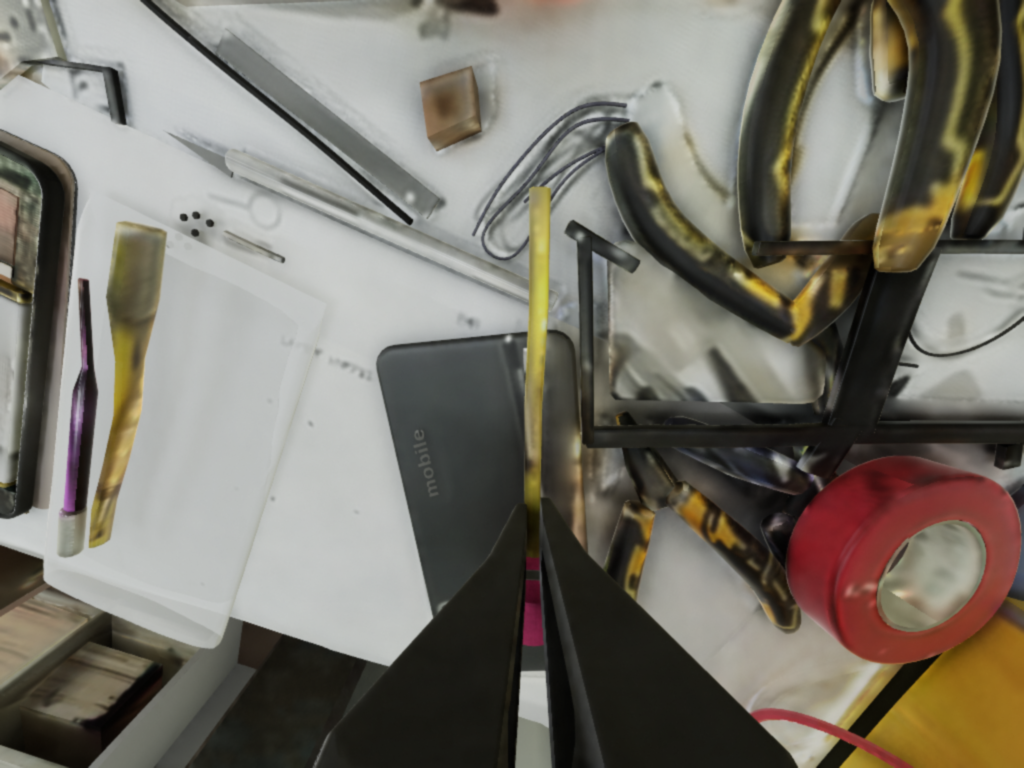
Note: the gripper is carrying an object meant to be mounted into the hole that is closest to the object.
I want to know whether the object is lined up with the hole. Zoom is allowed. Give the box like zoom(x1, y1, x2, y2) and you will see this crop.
zoom(470, 460, 610, 600)
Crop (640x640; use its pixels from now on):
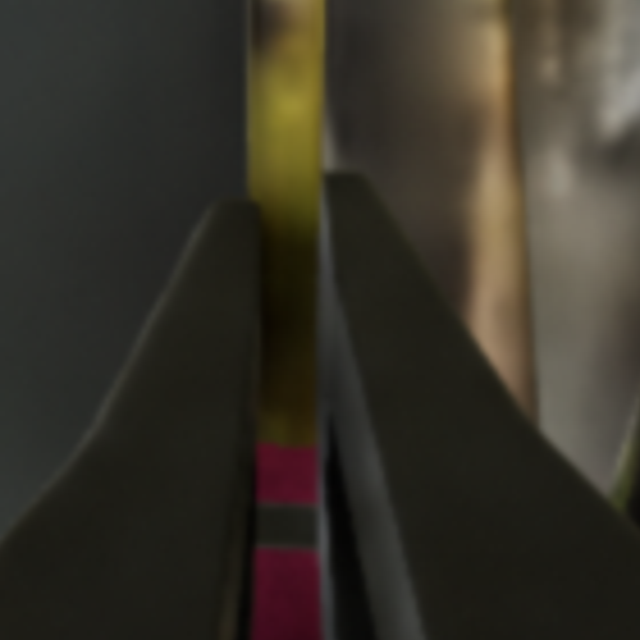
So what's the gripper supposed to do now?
Swing the object's tail end 3° away from the camera, pivoting on its leading end. Then slide it straight in.
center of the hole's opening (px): (287, 525)
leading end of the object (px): (286, 436)
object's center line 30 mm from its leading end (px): (293, 82)
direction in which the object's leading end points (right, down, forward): [0.00, 0.95, 0.31]
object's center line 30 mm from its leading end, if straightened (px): (295, 69)
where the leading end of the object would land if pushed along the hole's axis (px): (284, 527)
